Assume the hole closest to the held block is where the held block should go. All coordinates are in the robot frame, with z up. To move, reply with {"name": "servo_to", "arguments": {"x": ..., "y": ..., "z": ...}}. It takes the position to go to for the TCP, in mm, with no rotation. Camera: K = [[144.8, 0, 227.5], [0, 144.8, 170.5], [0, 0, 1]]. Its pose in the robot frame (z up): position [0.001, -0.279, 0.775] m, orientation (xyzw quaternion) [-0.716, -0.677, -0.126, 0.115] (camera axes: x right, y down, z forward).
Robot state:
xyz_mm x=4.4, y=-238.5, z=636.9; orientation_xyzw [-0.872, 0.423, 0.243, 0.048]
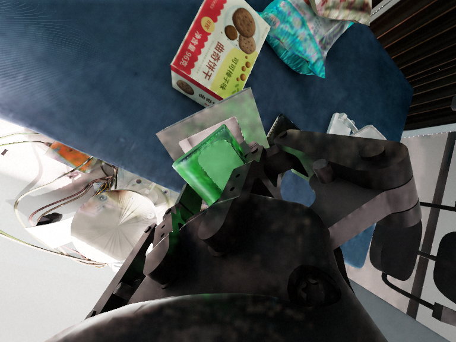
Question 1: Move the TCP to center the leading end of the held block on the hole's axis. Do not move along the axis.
{"name": "servo_to", "arguments": {"x": -0.5, "y": -238.6, "z": 639.4}}
